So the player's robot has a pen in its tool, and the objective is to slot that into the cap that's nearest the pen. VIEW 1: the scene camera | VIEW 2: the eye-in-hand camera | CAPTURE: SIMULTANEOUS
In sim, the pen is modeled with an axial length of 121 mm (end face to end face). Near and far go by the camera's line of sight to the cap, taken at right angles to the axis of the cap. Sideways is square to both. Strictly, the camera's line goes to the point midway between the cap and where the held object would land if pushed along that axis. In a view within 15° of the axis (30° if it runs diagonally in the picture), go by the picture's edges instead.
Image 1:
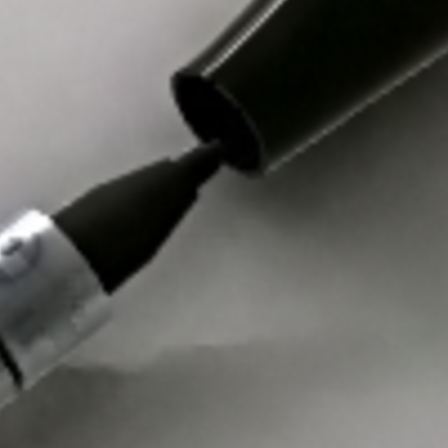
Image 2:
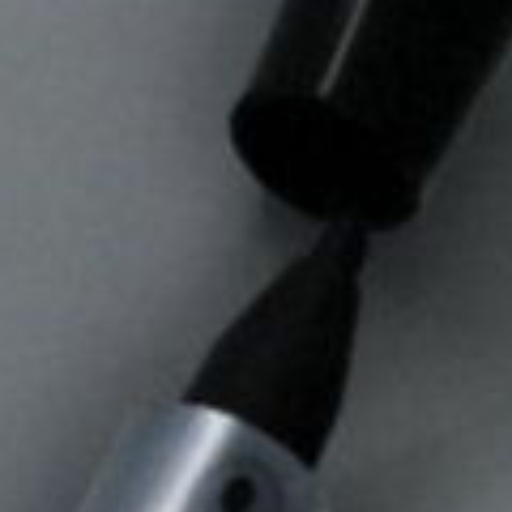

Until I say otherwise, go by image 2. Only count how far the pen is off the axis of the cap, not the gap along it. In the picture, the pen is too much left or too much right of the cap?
Too much right
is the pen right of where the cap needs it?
yes
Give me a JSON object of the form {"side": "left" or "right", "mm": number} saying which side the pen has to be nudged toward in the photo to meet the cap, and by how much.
{"side": "left", "mm": 4.1}
